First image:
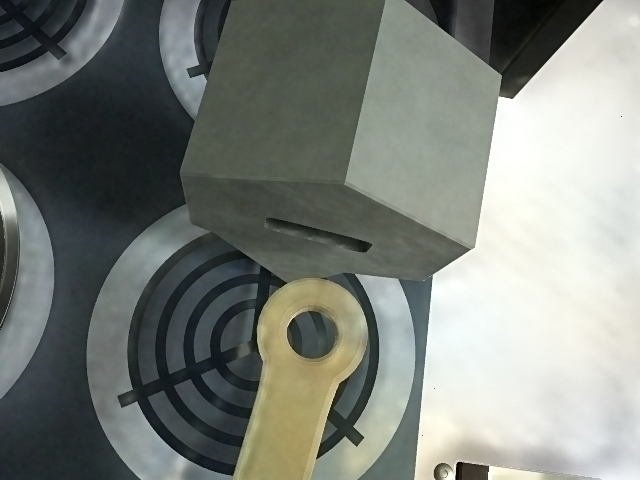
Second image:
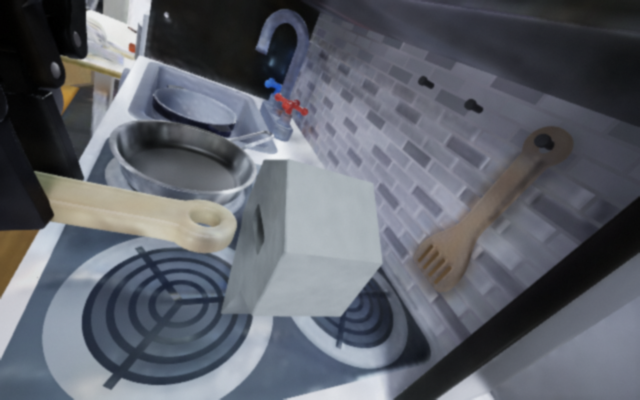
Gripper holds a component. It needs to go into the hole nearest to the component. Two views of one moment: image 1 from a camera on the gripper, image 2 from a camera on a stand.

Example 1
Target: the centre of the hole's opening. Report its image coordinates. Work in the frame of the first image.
(317, 235)
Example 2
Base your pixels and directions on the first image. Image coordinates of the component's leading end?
(327, 282)
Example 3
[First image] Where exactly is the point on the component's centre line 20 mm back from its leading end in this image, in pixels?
(305, 357)
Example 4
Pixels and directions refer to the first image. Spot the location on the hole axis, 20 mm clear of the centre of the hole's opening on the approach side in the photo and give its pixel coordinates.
(300, 309)
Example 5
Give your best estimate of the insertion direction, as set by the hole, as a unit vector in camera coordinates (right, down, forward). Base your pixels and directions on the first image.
[0.21, -0.94, 0.28]
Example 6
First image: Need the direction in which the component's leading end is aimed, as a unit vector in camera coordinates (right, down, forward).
[0.28, -0.93, 0.26]
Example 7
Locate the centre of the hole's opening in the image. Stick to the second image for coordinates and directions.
(258, 227)
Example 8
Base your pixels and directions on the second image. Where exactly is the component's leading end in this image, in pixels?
(235, 230)
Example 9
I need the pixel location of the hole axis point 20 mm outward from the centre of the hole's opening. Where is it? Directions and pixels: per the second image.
(216, 221)
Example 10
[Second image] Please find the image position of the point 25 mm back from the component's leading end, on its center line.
(176, 221)
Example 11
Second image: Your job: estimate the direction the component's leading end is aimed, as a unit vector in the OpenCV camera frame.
[0.89, 0.22, 0.40]
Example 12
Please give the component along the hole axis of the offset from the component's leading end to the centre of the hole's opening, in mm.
11.7
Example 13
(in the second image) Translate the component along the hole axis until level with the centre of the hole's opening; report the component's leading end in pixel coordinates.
(259, 234)
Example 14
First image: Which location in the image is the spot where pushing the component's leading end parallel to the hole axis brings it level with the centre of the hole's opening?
(336, 240)
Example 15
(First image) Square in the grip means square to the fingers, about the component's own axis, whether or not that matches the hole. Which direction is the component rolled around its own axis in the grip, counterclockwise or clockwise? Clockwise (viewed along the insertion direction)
counterclockwise
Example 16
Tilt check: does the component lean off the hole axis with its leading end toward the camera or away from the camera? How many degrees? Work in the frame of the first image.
1° toward
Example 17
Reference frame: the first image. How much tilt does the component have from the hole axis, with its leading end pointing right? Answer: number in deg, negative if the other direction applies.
4
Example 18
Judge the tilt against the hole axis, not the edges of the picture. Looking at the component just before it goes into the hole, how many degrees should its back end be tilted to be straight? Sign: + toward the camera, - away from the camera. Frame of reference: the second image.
+4°
